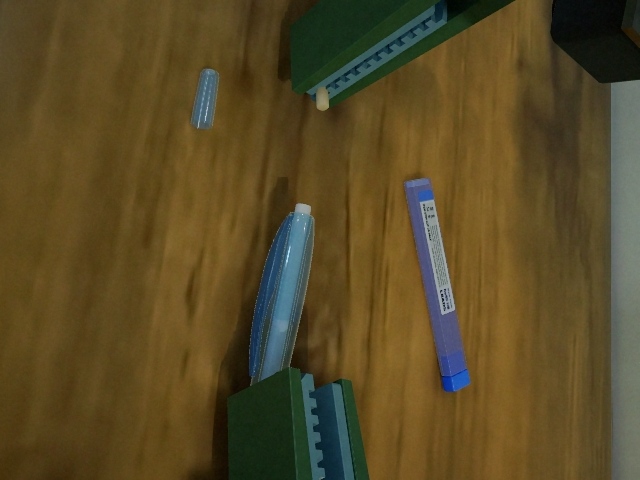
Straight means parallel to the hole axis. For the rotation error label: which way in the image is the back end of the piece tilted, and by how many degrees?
Left, 12°

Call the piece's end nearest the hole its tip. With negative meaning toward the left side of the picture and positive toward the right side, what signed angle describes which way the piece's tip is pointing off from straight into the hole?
+12°

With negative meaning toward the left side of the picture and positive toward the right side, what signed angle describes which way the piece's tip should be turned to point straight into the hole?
-12°

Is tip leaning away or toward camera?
toward
